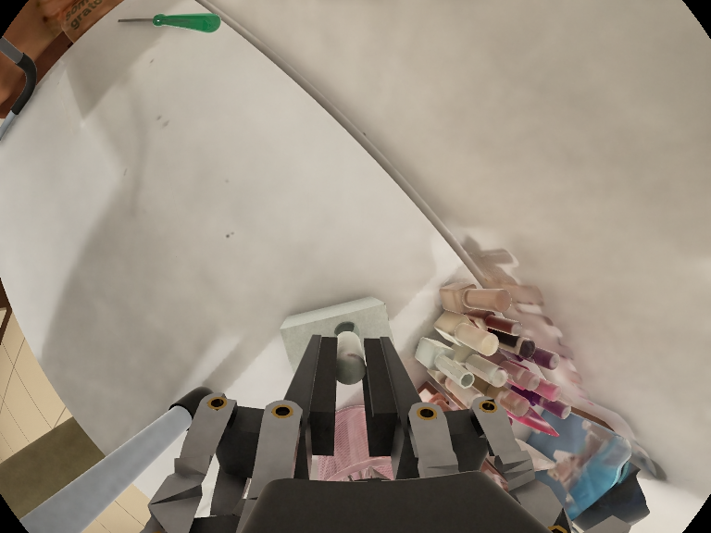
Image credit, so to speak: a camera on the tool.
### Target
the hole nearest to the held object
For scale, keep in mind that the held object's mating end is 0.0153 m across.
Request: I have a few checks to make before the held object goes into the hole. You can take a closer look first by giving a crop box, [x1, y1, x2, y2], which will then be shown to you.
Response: [300, 310, 400, 410]
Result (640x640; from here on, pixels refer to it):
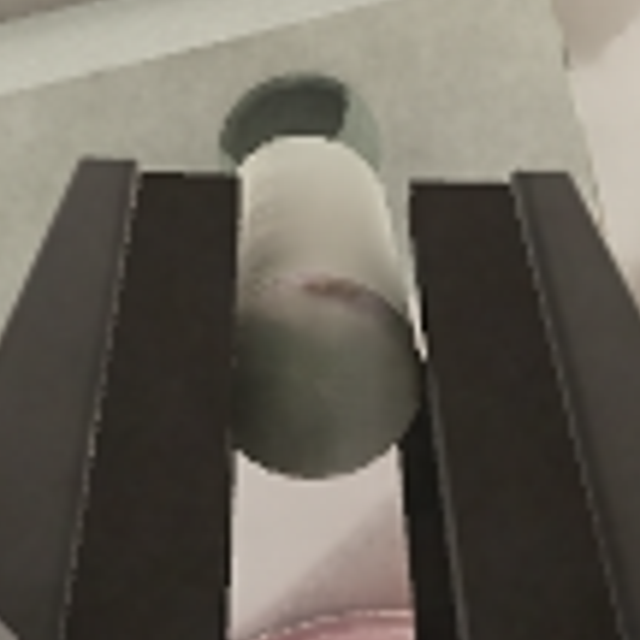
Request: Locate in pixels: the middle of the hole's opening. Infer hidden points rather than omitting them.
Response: [300, 153]
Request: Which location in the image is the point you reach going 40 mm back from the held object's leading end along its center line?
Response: [323, 345]
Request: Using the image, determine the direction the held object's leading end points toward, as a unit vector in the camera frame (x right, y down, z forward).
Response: [-0.06, 0.02, 1.00]
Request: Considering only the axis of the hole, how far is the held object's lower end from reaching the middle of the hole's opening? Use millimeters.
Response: Unclear from nearly end-on: roughly 17 to 38 mm. A side view would help.
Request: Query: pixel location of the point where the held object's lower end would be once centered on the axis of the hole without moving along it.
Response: [327, 208]
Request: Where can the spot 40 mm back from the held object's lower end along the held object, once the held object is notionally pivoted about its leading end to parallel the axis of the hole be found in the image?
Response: [365, 346]
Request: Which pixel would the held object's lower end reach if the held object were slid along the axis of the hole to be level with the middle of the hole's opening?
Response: [280, 155]
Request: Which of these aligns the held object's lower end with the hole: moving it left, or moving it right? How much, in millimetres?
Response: right, 2 mm
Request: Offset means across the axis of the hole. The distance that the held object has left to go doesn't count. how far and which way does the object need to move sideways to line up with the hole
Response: 2 mm right
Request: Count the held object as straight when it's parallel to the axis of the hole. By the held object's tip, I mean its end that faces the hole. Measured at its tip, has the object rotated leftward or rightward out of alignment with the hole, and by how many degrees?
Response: Rightward, 4°
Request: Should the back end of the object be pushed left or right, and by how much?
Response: Right, 4°
